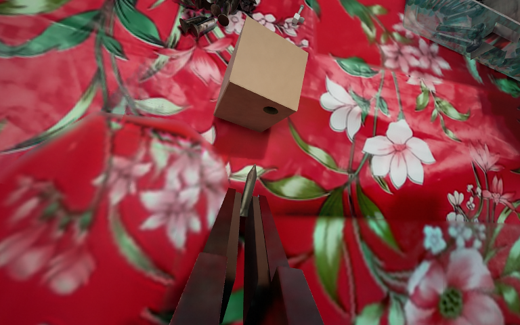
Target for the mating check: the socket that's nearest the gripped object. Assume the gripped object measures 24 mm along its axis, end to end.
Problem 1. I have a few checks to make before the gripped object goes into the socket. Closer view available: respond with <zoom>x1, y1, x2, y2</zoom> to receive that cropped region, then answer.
<zoom>190, 60, 370, 240</zoom>
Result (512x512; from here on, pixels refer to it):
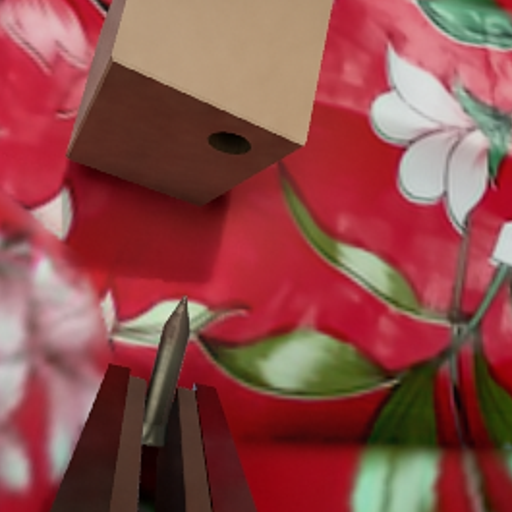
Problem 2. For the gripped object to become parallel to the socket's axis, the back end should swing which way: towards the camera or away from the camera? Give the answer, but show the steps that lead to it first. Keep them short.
If it were straight, the gripped object would be seen about 81° from end-on
It's seen about 94° from end-on
Its back end leans 94 - 81 = 13° away from the camera, so its leading end points towards the camera
So: Towards
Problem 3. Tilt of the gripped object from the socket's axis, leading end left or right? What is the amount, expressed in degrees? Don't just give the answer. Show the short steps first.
Leading end at [185, 296]
20 mm back along its center line: [155, 412]
If it were straight, that would be at [157, 418]
The difference has a component of 4.0 px left
At about 6.2 px/mm, that's 4.0 / 6.2 = 0.6 mm
Its back end leans asin(0.6 / 20) = 2° that way, so its leading end points right
So: 2° right
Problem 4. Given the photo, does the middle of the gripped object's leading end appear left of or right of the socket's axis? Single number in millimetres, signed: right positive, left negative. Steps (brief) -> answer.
Leading end at [185, 296], socket at [229, 143]
Gap along the axis ≈ 27.6 mm
Pushed straight in, it lands at [219, 142]
Its miss has a component of 9.6 px left
Scale that way ≈ 5.78 px/mm
Offset = 9.6 / 5.78 = 1.7 mm
So: -1.7
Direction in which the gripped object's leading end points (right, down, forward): [0.25, -0.97, -0.05]
